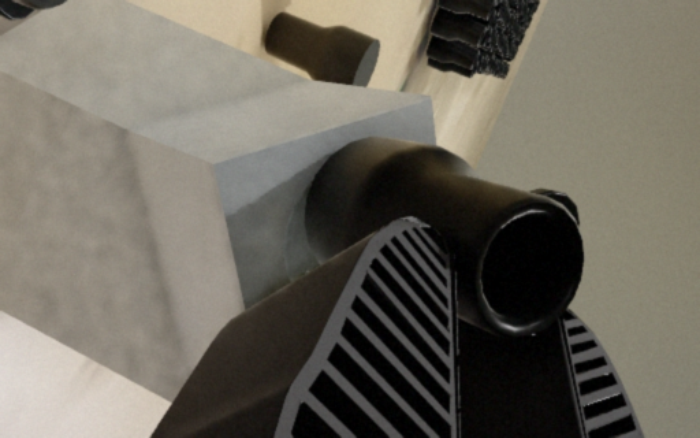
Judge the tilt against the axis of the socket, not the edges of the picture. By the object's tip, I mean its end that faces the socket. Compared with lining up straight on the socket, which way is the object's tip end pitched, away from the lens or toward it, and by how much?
Away from the lens, 7°
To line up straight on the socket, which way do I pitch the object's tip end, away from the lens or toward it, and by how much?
Toward the lens, 7°
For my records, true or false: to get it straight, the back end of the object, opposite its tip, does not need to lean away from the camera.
False
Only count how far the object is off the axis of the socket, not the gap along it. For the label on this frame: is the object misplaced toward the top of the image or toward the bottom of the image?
Top
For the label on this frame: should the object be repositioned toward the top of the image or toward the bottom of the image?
Bottom
